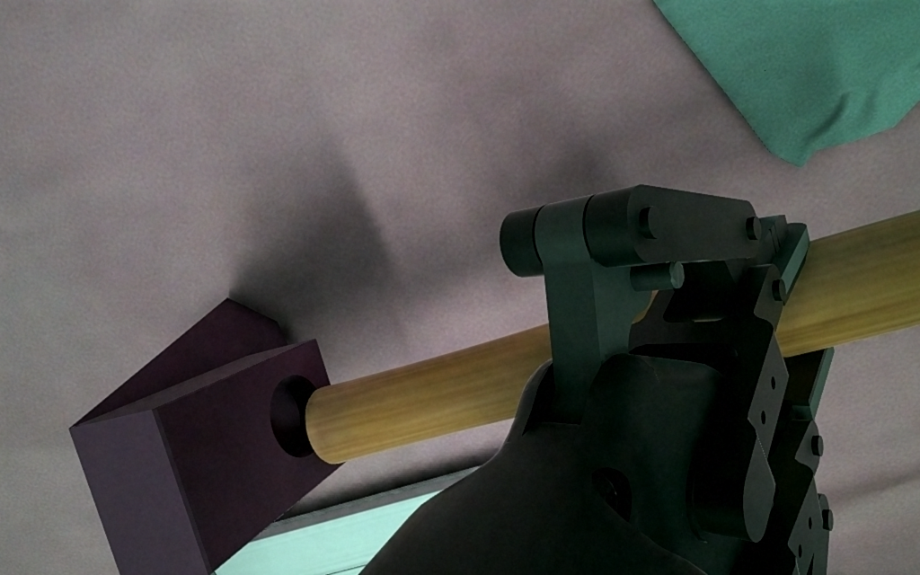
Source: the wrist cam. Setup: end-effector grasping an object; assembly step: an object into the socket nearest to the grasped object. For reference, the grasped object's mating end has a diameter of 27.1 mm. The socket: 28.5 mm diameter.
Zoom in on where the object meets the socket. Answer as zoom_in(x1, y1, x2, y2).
zoom_in(240, 235, 580, 575)
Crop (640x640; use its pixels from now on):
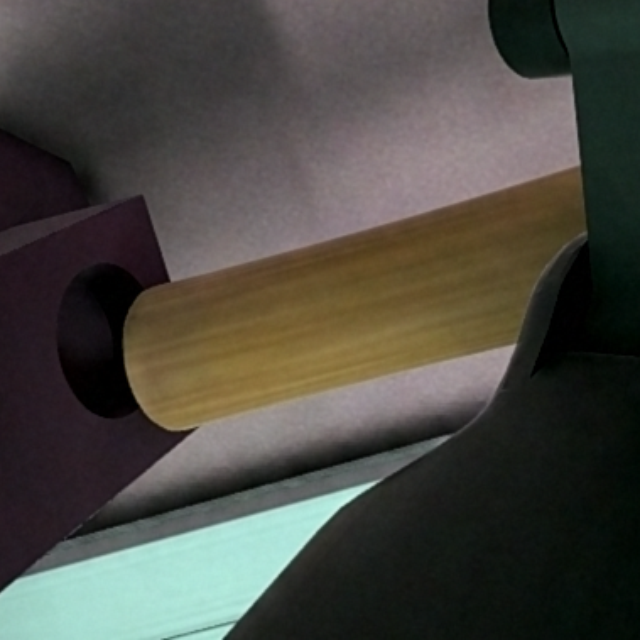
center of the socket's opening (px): (111, 339)
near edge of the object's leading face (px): (120, 367)
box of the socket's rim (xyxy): [56, 263, 160, 418]
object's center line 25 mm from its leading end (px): (277, 328)
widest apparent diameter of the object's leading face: 144 px
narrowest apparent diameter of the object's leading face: 77 px
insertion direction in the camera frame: [-0.89, 0.24, 0.39]
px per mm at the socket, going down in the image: 5.5
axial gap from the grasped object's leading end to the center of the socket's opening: 4.3 mm
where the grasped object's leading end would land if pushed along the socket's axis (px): (142, 363)
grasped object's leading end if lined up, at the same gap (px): (129, 335)
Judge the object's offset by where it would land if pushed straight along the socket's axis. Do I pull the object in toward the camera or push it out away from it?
Pull it in toward the camera, 8.0 mm.
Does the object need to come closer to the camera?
Yes.
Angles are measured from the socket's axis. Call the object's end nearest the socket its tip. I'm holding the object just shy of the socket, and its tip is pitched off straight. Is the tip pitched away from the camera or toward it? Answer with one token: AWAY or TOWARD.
TOWARD
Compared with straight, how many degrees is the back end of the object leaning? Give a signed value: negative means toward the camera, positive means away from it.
+6°
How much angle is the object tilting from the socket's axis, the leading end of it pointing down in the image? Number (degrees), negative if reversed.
4
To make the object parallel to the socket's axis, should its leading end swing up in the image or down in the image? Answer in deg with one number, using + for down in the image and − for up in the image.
-4
